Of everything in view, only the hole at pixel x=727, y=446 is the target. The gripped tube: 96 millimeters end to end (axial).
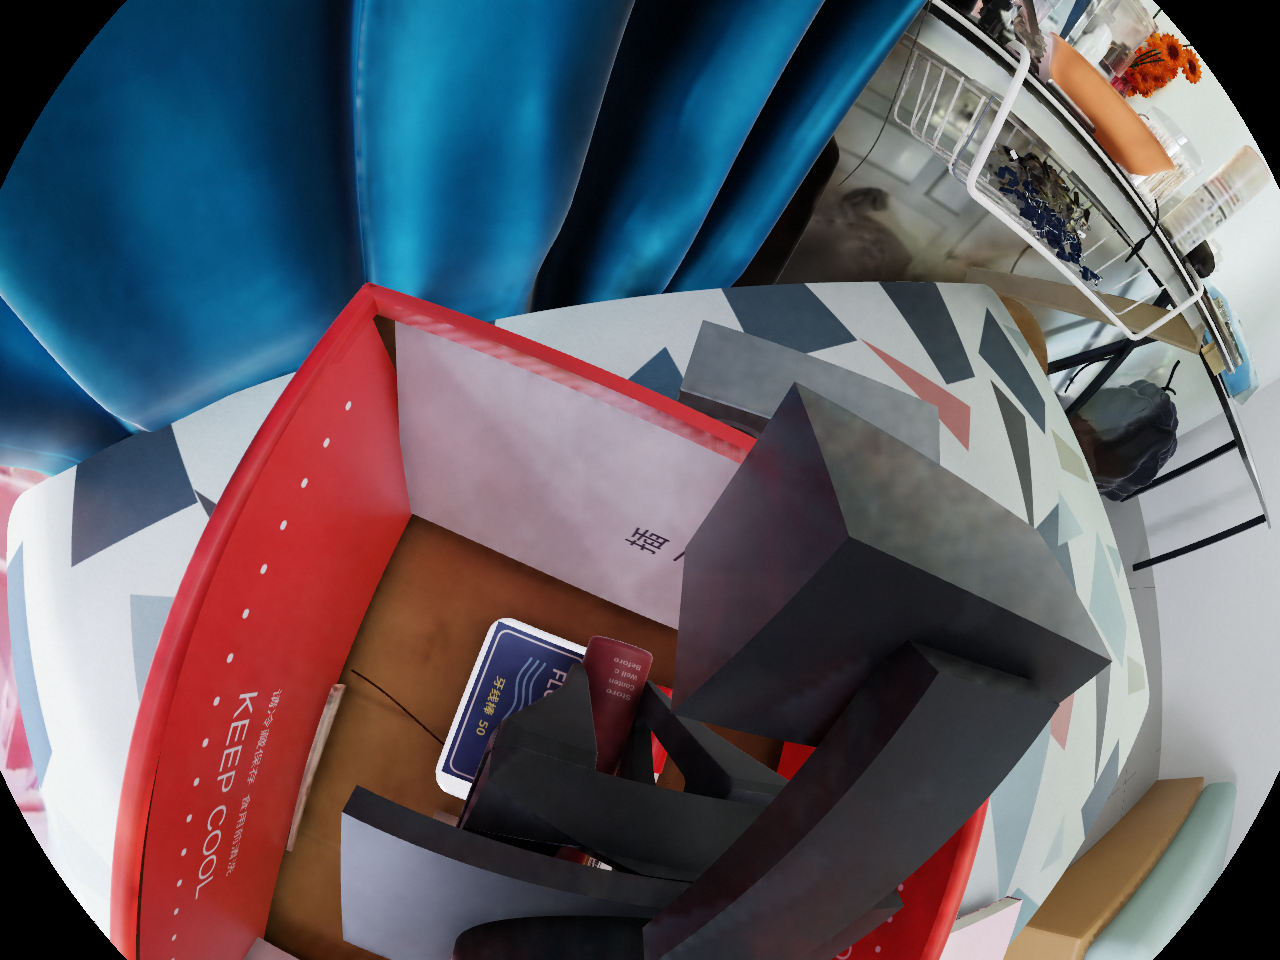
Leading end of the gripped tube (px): [622, 644]
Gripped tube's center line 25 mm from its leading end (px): [600, 712]
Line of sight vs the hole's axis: 58.3 degrees
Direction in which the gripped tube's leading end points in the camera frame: [0.30, -0.86, 0.41]
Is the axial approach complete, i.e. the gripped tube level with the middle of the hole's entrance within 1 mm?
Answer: No
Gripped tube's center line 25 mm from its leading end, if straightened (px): [600, 712]
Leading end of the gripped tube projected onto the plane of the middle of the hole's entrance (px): [682, 458]
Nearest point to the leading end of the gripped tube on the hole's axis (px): [669, 652]
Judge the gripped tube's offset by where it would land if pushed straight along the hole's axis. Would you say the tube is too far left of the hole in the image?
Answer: Yes
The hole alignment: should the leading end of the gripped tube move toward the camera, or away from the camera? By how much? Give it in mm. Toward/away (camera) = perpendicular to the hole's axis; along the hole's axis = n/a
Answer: Toward, 18.3 mm
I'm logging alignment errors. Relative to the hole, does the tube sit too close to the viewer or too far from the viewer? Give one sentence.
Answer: It sits too far from the viewer.
